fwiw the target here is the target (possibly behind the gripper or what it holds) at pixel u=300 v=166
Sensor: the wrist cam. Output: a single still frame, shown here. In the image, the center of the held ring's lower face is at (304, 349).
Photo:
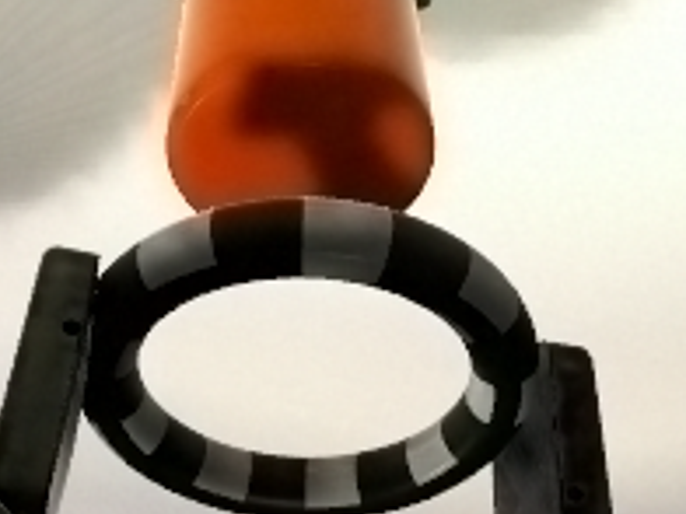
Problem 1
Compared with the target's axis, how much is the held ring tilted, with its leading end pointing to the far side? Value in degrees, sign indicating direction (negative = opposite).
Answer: 1
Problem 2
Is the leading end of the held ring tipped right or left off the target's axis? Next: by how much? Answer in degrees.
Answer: 1° right
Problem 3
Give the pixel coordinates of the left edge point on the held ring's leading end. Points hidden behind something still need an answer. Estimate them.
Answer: (86, 344)
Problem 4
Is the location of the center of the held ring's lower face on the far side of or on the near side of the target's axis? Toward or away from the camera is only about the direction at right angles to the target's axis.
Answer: Far side
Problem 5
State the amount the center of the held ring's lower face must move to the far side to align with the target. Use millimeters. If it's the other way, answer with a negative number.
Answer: -1.9
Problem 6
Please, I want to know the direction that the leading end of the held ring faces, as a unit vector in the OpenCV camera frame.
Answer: [0.04, -0.64, 0.76]
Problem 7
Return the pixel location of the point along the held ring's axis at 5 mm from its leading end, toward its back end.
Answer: (303, 379)
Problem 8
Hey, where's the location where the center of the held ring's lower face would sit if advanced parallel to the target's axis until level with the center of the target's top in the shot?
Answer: (303, 176)
